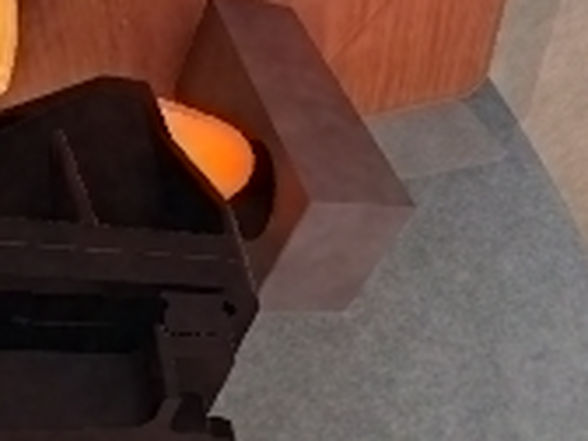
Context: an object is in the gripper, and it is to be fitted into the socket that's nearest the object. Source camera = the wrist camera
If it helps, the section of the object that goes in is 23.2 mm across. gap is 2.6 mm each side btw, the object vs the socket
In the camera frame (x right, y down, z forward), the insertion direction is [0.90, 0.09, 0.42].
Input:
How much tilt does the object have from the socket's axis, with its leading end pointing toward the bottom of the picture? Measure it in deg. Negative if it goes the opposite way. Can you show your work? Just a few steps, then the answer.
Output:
Leading end at (249, 162)
10 mm back along its center line: (217, 161)
If it were straight, that would be at (216, 159)
The difference has a component of 1.8 px toward the bottom of the picture
At about 3.73 px/mm, that's 1.8 / 3.73 = 0.5 mm
Its back end leans asin(0.5 / 10) = 3° that way, so its leading end points toward the top of the picture
=> -3
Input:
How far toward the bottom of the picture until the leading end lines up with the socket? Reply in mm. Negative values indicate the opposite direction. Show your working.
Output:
Leading end at (249, 162), socket at (250, 189)
Gap along the axis ≈ 2.7 mm
Pushed straight in, it lands at (258, 162)
Its miss has a component of 27.3 px toward the top of the picture
Scale that way ≈ 3.61 px/mm
Offset = 27.3 / 3.61 = 7.6 mm
=> 7.6
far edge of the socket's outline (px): (228, 187)
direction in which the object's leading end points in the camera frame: [0.89, 0.04, 0.46]
